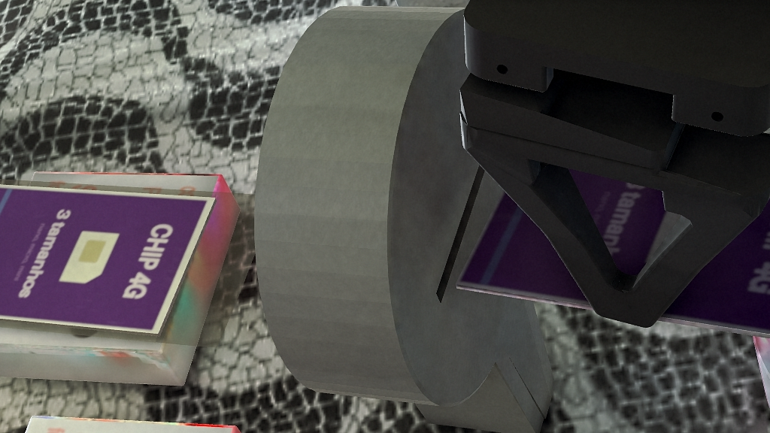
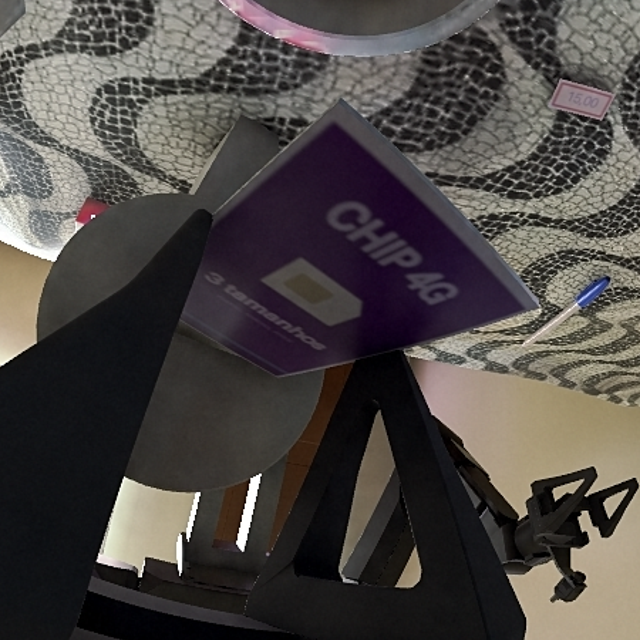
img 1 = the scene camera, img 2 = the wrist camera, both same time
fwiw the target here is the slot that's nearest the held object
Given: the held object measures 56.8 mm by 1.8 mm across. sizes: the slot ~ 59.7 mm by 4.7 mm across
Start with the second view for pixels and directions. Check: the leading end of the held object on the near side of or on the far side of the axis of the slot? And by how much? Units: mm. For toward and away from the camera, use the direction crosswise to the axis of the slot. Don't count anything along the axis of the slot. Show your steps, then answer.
The second view: leading end at (210, 336), slot at (198, 334)
The first view: leading end at (493, 212), slot at (468, 208)
Let g be the gap along the axis, d the offset away from the second view's camera, and s the offset downward in the second view
s ≈ 2.2 mm
In the second view it looks 3.3 mm out along the axis: 0.39 g + 0.92 d - 0.02 s = 3.3
In the first view it looks 6.7 mm out along the axis: 0.94 g + 0.04 d - 0.35 s = 6.7
Solving: g = 7.9 mm, d = 0.3 mm
=> far side, 0.3 mm
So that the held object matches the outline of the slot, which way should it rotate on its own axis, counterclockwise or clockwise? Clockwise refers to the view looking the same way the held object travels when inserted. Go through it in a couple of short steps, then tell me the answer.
Across its leading end, its midline runs from (136, 289) to (278, 375)
Matched to the slot, that would run from (130, 302) to (281, 362)
So it's rolled about 10° clockwise
=> counterclockwise
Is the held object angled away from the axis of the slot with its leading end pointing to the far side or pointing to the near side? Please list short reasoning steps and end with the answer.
If it were straight, the held object would be seen about 24° from end-on
It's seen about 28° from end-on
Its tail end leans 28 - 24 = 4° to the far side, so its leading end points to the near side
=> near side
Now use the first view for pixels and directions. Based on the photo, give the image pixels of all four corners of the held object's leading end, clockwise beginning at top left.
(527, 141), (528, 146), (456, 288), (455, 283)
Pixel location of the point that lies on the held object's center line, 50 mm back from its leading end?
(676, 237)
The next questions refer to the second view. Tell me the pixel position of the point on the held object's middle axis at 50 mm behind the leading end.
(308, 294)
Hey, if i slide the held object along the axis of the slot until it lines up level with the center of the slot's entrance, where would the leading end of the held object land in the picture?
(201, 339)
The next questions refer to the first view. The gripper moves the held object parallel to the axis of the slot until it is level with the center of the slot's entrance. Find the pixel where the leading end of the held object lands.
(465, 210)
